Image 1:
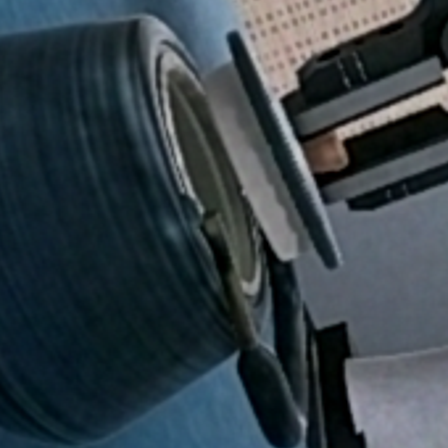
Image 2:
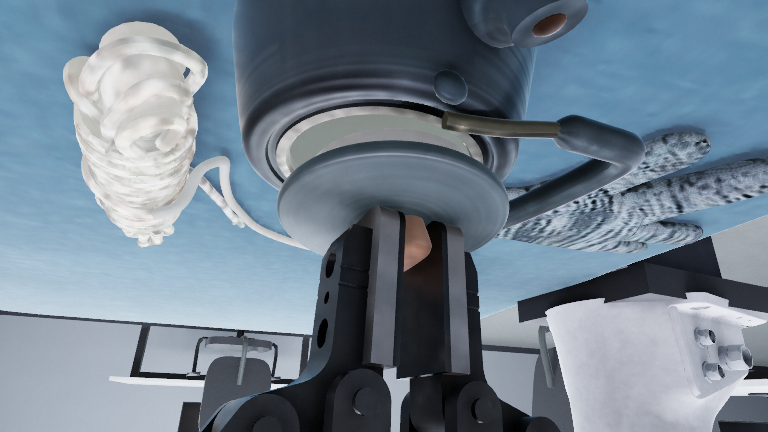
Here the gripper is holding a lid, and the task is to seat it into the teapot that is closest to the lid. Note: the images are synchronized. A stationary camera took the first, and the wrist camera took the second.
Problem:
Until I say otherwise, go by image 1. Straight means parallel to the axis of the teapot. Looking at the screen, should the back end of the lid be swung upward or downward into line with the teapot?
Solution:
downward
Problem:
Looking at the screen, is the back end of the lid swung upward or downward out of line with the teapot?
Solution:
upward
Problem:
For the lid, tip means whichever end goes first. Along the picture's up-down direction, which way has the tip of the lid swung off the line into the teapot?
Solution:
Downward
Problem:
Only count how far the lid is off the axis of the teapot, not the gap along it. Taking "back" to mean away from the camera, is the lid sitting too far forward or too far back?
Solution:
too far back
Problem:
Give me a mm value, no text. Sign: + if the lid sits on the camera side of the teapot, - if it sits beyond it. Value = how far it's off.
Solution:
-4.3
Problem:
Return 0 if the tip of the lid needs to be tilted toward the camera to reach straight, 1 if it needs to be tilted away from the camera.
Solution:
1
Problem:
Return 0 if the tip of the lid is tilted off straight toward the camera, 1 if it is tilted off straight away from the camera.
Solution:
0
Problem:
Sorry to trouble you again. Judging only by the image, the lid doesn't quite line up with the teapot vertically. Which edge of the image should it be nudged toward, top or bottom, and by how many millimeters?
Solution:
Top, 1.1 mm
